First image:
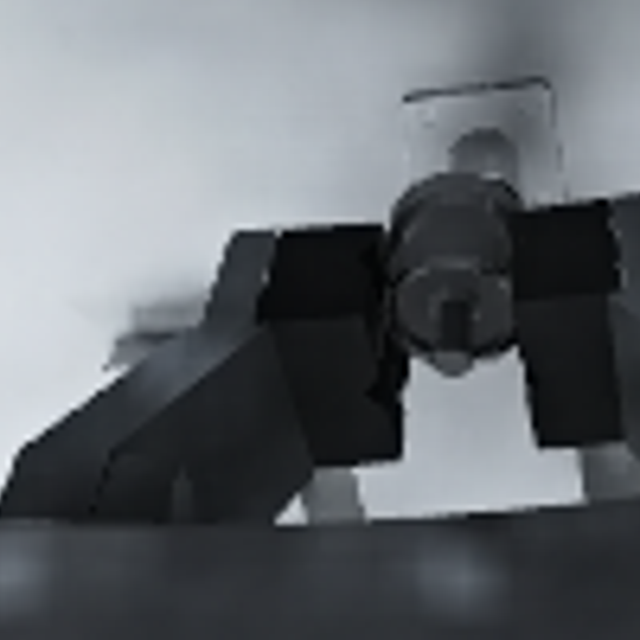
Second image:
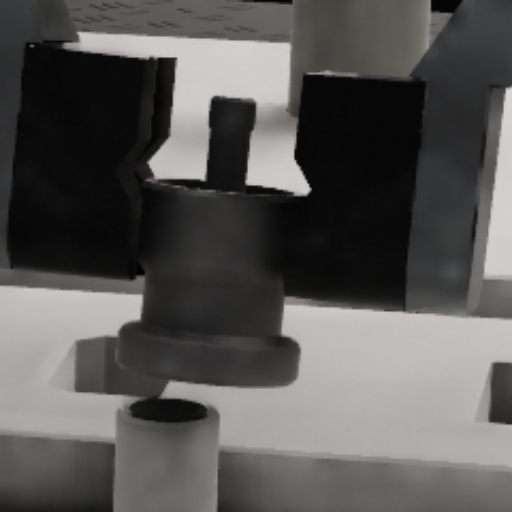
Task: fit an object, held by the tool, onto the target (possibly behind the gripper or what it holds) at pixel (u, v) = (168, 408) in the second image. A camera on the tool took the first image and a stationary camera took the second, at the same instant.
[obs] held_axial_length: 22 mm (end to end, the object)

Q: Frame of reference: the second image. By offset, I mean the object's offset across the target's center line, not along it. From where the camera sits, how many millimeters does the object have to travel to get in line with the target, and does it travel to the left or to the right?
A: 2.9 mm, to the left
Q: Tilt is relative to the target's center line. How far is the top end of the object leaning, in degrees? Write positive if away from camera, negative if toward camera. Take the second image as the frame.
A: +9°
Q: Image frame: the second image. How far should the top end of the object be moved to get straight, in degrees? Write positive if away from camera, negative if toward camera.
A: -9°
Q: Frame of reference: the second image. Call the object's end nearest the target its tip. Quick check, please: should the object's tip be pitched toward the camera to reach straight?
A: No
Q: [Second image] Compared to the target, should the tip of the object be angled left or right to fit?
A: Right.
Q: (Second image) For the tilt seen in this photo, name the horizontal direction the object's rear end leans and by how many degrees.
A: Right, 4°
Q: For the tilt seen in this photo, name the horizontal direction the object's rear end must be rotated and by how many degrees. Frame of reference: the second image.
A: Left, 4°
